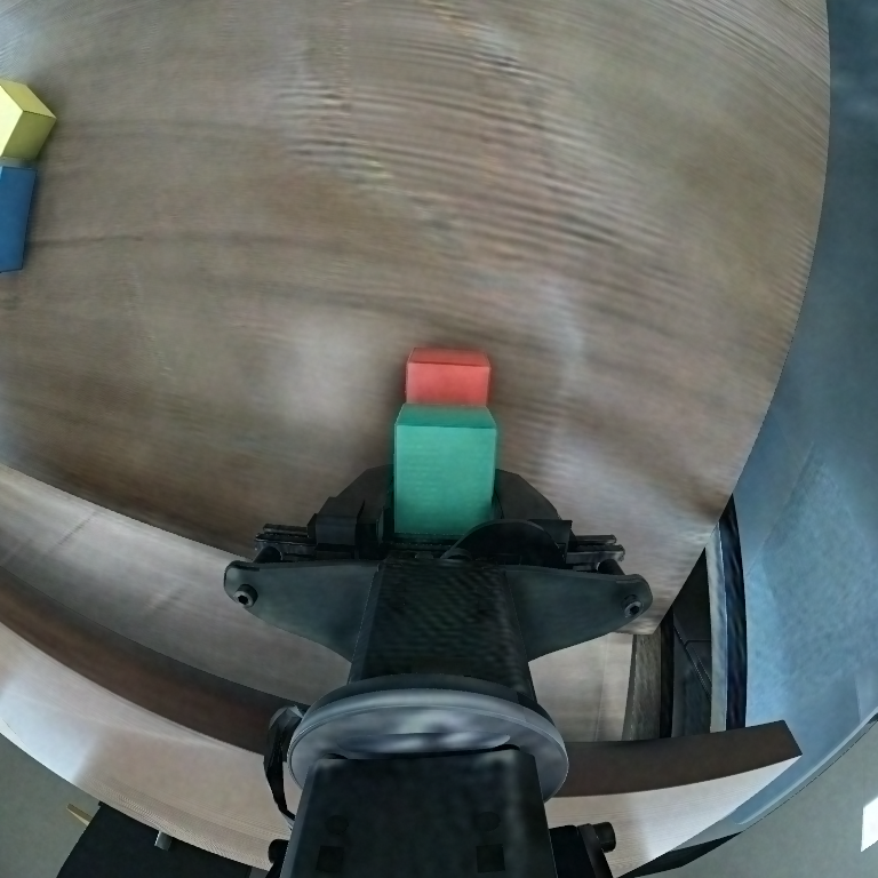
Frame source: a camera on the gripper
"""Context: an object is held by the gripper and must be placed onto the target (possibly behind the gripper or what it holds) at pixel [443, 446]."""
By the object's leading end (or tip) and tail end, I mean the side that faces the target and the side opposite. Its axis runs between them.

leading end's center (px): (442, 485)
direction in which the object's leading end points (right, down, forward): [0.01, -0.29, 0.96]
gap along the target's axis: 5.3 mm
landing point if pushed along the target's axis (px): (442, 479)
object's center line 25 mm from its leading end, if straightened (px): (440, 522)

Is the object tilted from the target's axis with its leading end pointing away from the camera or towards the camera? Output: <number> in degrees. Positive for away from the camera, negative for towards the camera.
5

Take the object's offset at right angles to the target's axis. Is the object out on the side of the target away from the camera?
Yes

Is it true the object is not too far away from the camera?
No

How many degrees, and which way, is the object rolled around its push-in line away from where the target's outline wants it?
2° counterclockwise.

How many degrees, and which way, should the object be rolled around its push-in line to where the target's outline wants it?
2° clockwise.
